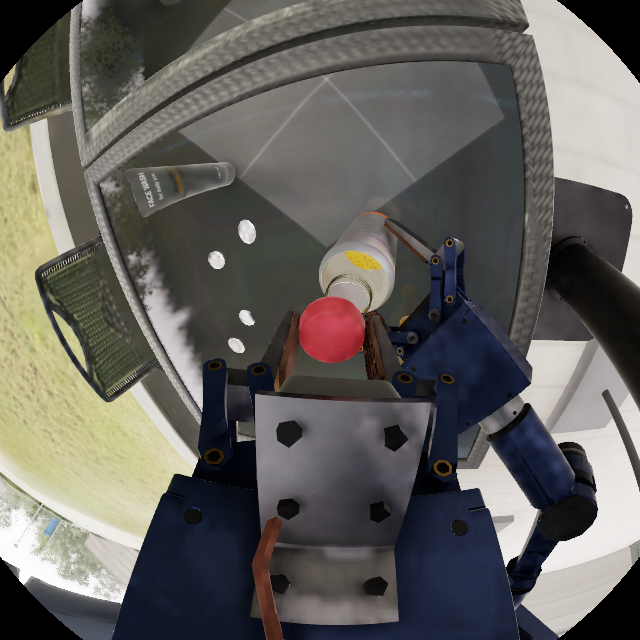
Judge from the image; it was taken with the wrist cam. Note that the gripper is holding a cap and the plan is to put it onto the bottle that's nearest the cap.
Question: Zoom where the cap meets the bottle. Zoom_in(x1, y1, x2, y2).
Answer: zoom_in(270, 250, 390, 370)
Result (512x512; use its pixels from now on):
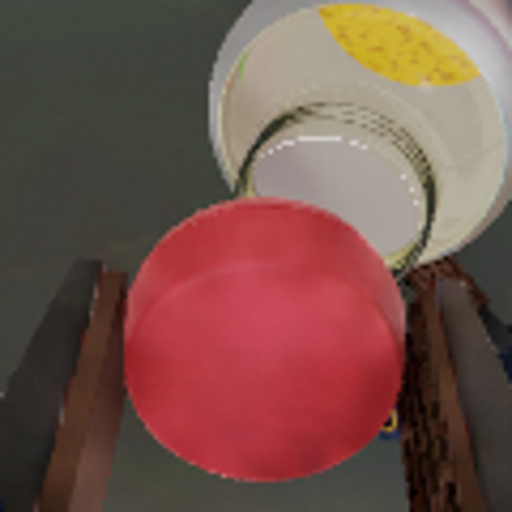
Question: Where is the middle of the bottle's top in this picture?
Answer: (327, 220)
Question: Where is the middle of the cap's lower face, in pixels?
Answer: (265, 307)
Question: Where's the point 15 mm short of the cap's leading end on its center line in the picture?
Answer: (263, 368)
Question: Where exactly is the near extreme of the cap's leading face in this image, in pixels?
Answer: (308, 198)
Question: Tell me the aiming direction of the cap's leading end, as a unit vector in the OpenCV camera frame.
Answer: [0.05, -0.53, 0.84]
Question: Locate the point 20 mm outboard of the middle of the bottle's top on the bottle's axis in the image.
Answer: (299, 288)
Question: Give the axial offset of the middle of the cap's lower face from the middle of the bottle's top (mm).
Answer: 18 mm
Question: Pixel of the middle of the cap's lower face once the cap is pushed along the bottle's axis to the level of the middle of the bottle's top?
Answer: (293, 245)
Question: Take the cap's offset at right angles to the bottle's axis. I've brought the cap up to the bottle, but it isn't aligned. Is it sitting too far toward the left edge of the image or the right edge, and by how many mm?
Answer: The left edge, 3 mm
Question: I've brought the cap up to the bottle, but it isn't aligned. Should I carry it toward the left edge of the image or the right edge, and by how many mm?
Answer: The right edge, 3 mm
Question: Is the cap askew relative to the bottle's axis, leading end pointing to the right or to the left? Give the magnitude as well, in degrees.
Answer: Left, 12°
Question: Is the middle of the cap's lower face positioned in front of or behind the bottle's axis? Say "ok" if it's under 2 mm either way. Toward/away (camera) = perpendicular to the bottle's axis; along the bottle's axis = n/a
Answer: Behind
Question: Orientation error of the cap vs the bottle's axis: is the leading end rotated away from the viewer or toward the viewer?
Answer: Away
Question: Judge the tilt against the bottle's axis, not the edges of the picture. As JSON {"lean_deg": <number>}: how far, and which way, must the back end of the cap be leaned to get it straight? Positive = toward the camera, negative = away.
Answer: {"lean_deg": -5}
